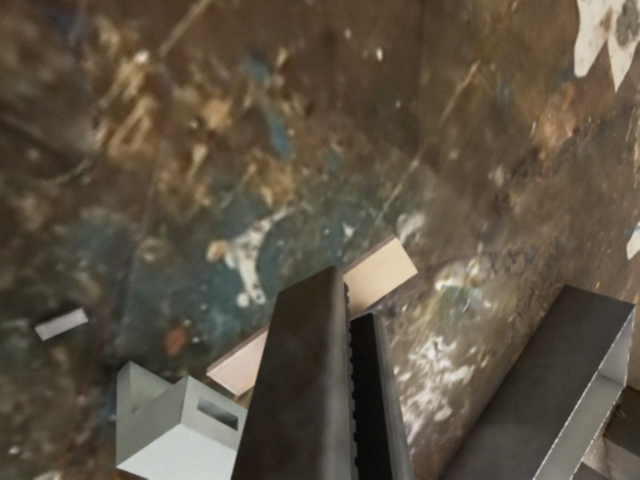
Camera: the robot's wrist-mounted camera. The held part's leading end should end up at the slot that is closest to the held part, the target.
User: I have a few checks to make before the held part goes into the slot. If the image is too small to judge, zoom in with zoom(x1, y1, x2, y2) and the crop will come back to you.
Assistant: zoom(180, 330, 300, 450)
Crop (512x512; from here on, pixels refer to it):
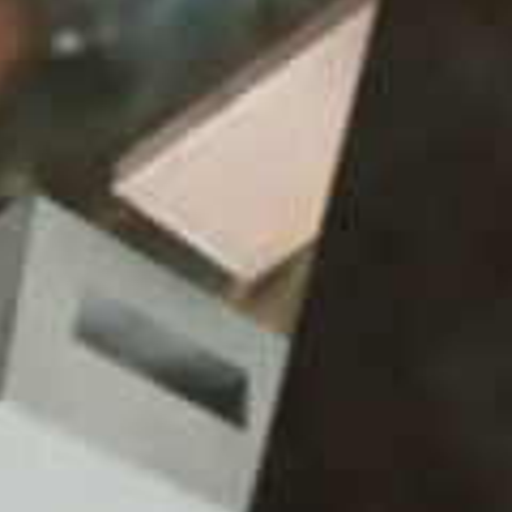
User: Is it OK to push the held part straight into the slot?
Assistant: No. Move the held part 7 mm toward the bottom of the picture and 4 mm to the near side. Then guide it straight in.
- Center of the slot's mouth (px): (165, 356)
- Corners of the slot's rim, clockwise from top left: (80, 278), (247, 372), (246, 432), (72, 339)
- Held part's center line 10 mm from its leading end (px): (280, 155)
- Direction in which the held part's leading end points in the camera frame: [-0.80, 0.59, 0.14]
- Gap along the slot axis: 4 mm
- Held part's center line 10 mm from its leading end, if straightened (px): (279, 157)
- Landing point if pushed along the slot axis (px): (146, 248)
